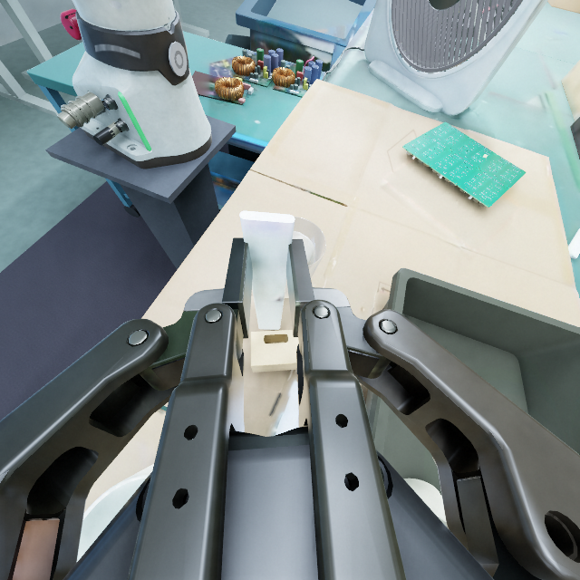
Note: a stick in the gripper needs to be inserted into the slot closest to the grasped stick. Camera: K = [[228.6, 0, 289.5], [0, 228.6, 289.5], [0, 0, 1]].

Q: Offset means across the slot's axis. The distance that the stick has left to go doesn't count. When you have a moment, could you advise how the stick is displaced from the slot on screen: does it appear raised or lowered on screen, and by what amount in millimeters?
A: Raised, 3.8 mm
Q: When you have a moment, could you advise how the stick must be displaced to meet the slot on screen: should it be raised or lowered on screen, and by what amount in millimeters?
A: Lowered, 3.8 mm
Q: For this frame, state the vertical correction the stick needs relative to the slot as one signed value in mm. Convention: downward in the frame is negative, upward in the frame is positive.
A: -3.8 mm
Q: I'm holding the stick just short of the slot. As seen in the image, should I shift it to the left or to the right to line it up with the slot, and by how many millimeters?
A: To the right, 7.8 mm
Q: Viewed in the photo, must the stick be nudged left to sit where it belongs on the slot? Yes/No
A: No
